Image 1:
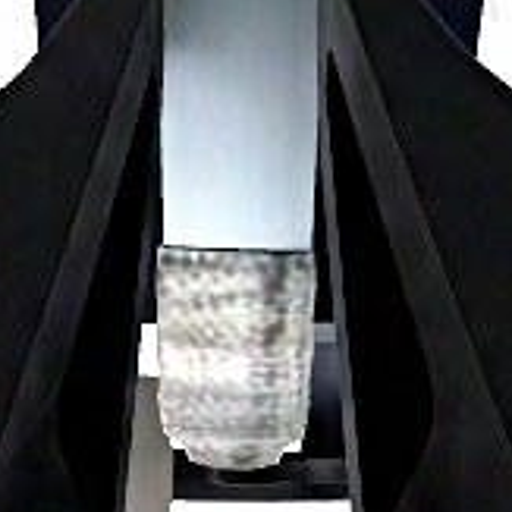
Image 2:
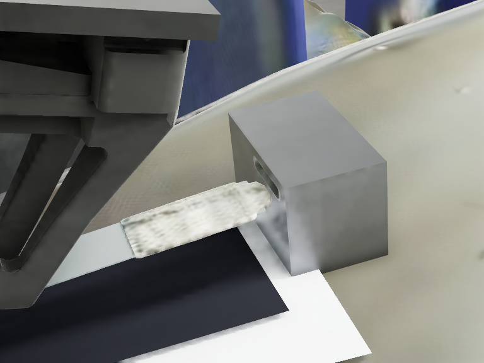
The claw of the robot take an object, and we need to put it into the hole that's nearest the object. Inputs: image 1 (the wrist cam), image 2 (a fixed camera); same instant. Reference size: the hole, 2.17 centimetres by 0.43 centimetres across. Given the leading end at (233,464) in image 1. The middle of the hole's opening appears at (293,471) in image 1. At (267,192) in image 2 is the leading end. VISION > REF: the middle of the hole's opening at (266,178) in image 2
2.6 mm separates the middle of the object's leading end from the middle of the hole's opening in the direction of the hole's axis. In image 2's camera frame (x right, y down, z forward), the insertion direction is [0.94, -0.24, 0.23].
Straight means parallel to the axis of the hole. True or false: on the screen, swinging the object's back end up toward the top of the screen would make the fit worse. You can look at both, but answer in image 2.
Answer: False
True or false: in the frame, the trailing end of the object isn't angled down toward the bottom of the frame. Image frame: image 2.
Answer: False
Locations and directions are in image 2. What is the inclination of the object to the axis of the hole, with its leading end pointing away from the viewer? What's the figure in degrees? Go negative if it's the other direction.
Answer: -2
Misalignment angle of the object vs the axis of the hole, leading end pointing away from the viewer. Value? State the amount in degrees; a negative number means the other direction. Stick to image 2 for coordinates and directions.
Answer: -2
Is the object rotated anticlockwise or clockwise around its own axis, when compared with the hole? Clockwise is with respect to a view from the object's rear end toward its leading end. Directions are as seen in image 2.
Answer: Clockwise
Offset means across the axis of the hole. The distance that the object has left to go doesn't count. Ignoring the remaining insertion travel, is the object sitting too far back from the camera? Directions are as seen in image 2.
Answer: No.
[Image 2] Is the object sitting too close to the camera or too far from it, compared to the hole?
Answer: Too close
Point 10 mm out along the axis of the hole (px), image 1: (296,434)
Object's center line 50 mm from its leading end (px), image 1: (236,208)
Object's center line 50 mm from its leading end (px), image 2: (107,246)
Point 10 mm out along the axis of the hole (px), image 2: (235,186)
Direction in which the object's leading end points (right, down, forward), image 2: [0.93, -0.31, 0.19]
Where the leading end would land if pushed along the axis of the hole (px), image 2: (275,190)
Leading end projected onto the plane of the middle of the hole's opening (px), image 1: (233,473)
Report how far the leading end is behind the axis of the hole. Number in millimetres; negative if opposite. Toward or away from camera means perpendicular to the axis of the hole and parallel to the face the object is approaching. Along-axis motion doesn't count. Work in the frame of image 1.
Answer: -0.9
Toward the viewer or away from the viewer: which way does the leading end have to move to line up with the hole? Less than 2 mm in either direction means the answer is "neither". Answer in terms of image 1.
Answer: neither
